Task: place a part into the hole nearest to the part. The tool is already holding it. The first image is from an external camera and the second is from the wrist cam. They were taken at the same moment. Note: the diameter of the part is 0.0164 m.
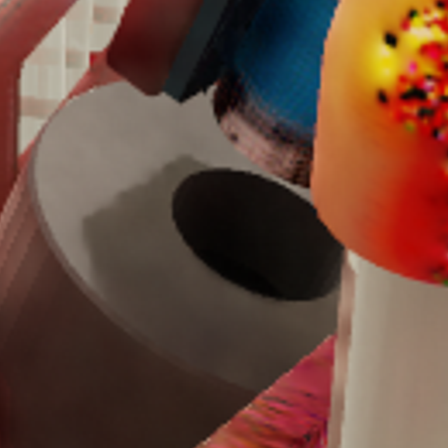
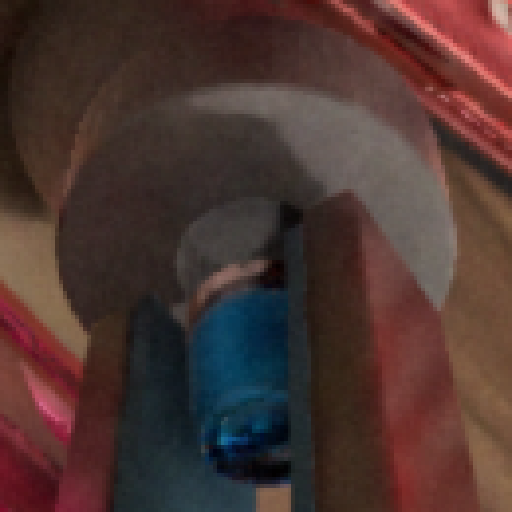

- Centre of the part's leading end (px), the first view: (291, 135)
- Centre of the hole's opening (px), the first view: (260, 233)
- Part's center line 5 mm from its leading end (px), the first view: (314, 94)
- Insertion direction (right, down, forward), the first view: [-0.45, 0.67, 0.60]
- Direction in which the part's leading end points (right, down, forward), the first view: [-0.47, 0.69, 0.55]
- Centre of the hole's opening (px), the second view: (255, 265)
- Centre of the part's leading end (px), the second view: (263, 317)
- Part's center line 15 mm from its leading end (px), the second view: (269, 415)
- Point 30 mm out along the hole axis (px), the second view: (256, 443)
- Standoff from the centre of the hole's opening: 12 mm
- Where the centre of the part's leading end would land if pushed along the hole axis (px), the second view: (262, 252)
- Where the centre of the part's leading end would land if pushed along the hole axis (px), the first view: (241, 227)
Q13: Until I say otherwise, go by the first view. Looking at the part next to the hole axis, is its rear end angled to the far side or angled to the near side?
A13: Far side
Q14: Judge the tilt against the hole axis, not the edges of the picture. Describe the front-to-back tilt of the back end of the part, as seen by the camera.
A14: Leaning away from the camera
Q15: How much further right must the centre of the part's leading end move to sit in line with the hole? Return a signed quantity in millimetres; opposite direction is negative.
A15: 2
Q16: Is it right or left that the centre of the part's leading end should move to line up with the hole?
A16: Right
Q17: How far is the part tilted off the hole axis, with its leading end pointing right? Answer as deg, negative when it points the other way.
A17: -1
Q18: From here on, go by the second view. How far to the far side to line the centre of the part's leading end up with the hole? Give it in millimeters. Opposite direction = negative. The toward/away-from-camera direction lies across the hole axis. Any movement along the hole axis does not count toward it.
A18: 2
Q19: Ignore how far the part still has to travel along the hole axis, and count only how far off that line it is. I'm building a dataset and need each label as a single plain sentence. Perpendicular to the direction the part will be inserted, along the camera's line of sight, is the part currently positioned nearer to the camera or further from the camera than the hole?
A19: It is positioned nearer to the camera.
